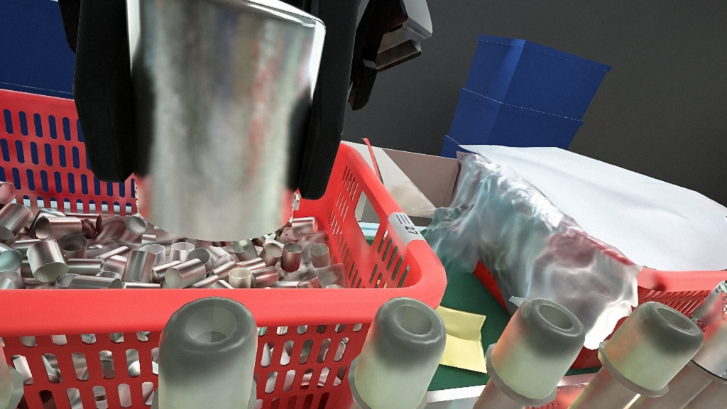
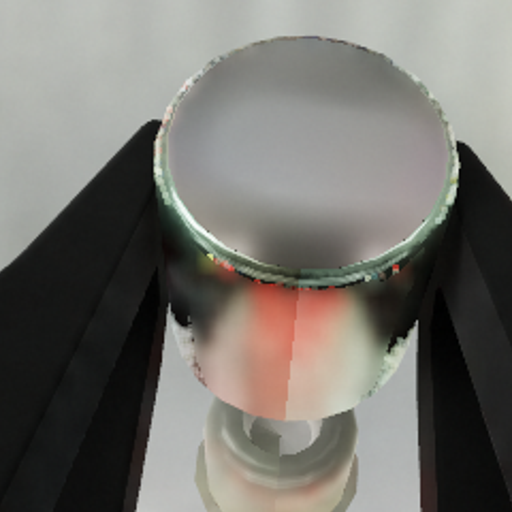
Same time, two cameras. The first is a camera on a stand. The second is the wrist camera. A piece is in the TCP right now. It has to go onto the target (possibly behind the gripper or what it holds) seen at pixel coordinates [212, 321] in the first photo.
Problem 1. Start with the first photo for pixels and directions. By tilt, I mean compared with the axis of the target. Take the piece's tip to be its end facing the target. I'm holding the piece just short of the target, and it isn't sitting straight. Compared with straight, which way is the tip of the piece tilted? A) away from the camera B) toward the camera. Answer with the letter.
A
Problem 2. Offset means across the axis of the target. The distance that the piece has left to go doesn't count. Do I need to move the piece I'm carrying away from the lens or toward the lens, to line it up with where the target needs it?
I need to move it away from the lens.
